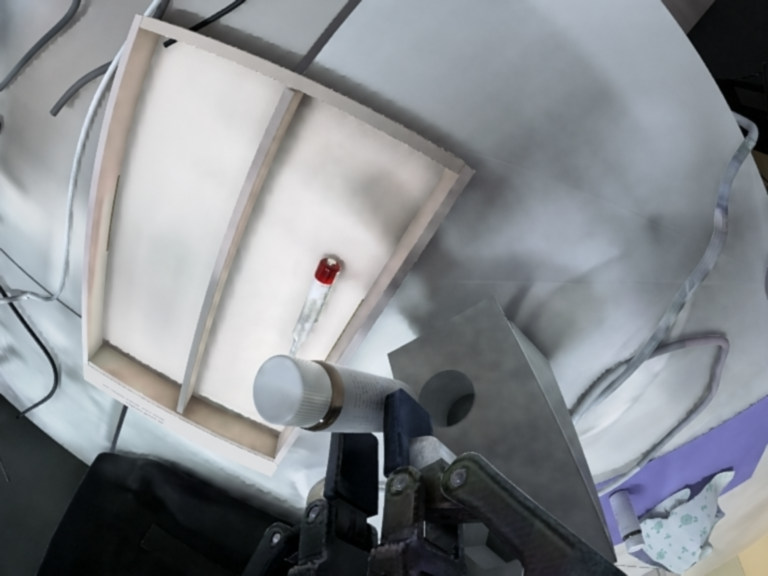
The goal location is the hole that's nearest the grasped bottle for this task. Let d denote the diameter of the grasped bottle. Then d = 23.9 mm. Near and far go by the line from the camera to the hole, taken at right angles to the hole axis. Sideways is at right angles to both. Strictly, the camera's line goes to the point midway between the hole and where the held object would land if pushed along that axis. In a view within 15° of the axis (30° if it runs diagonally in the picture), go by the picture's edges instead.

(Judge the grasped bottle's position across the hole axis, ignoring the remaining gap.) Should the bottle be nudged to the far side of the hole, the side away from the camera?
No
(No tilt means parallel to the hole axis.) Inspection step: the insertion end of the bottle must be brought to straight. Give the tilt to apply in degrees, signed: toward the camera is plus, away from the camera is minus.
11°
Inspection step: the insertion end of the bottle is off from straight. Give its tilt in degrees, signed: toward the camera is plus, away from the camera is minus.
-11°
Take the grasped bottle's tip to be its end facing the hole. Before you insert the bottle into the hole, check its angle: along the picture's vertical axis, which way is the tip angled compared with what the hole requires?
Up
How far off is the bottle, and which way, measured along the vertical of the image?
16.5 mm toward the bottom
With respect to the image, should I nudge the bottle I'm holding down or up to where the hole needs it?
up
